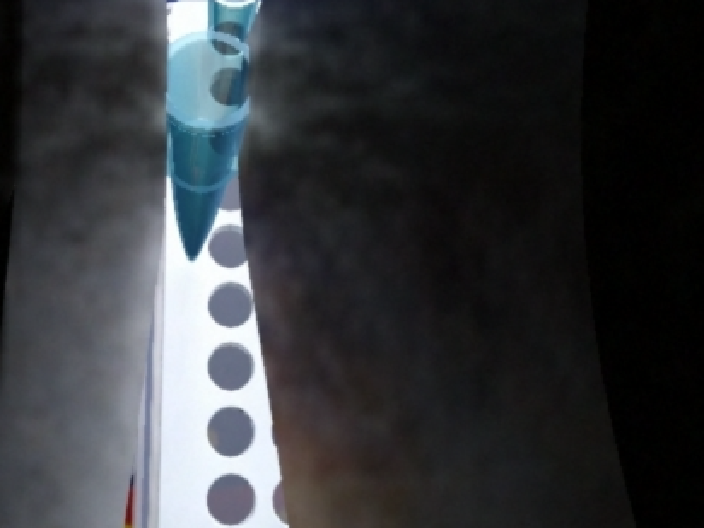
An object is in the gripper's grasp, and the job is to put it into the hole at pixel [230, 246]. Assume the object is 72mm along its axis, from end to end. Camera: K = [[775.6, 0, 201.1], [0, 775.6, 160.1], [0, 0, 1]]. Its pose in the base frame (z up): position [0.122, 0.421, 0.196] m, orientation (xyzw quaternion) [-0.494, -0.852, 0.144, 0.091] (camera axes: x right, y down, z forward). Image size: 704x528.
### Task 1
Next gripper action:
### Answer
Shift the object 7 mm to the right and 3 mm toward the top of the picture. Then push it straight in.
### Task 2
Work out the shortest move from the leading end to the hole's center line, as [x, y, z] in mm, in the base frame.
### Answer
[-5.9, 4.6, 0.0]
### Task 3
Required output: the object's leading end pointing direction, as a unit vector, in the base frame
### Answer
[0.01, -0.02, -1.00]
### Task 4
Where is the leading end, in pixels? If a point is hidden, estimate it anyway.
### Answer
(191, 258)
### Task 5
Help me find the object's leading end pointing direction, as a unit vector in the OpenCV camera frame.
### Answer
[-0.03, 0.34, 0.94]
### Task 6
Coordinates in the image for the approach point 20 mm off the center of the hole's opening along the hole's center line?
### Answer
(236, 216)
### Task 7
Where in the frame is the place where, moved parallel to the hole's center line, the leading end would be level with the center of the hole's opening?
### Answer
(191, 261)
